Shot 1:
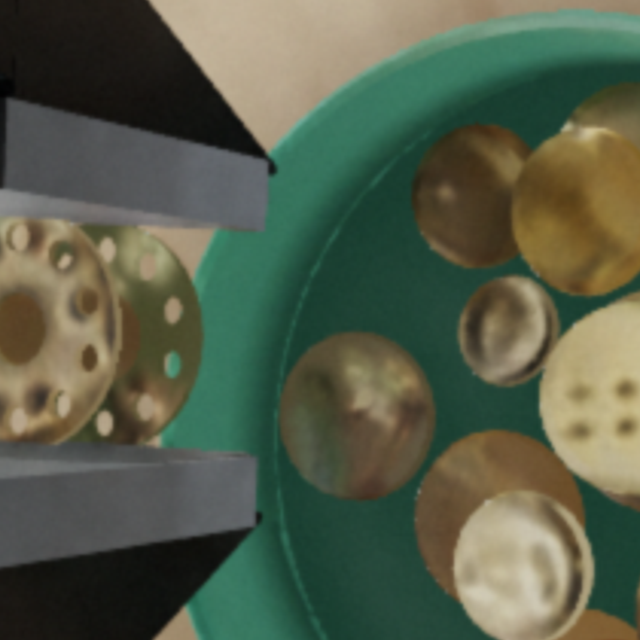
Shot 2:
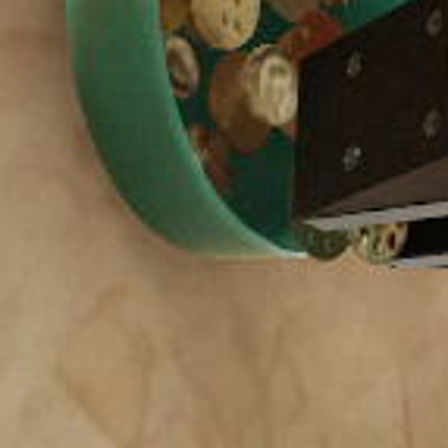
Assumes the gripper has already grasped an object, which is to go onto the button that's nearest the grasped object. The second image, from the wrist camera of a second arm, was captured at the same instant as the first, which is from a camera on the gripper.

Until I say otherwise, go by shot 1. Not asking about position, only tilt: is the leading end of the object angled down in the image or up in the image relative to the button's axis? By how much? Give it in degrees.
0 deg
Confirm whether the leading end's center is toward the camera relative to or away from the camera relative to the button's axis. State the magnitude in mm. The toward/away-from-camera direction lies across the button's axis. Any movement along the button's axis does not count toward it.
away, 7.5 mm
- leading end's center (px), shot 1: (109, 337)
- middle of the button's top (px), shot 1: (351, 416)
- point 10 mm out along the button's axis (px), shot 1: (301, 418)
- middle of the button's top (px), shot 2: (204, 175)
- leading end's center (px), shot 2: (323, 198)
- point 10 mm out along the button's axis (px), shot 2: (251, 171)
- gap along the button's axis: 30.0 mm
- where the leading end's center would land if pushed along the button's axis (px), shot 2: (175, 208)
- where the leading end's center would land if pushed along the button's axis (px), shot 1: (286, 344)
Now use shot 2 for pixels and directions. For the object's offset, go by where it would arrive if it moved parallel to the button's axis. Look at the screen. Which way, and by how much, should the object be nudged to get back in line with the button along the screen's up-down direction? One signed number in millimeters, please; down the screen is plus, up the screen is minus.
-5.2 mm
